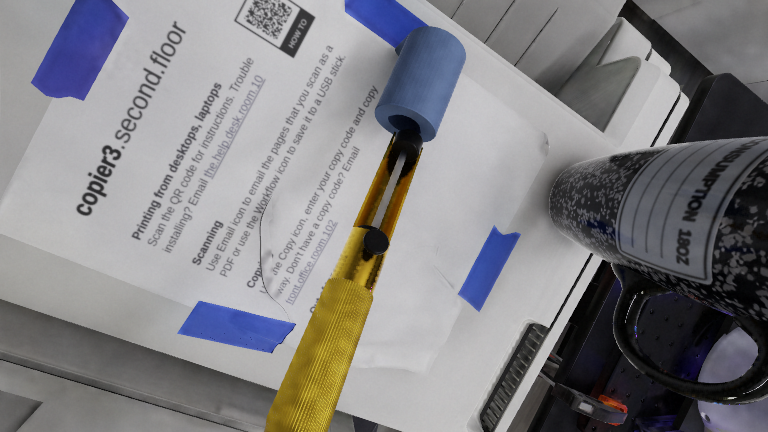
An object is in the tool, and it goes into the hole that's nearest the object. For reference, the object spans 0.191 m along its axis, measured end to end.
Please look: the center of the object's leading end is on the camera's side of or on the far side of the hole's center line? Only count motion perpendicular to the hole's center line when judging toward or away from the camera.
far side
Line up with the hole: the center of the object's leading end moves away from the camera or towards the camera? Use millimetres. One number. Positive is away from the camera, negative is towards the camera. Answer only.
-4.4
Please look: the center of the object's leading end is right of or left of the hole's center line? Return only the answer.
right
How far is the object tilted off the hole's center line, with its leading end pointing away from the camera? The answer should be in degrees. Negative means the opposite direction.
23
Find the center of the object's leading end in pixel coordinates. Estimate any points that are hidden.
[409, 139]
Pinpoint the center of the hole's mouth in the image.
[404, 124]
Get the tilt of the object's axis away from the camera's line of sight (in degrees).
42 degrees
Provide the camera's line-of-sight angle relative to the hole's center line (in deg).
63 degrees
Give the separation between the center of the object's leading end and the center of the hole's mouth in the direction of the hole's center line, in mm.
4.9 mm
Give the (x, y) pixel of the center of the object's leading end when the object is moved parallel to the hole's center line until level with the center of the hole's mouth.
[412, 132]
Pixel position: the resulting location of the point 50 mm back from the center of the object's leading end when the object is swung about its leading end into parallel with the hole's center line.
[375, 221]
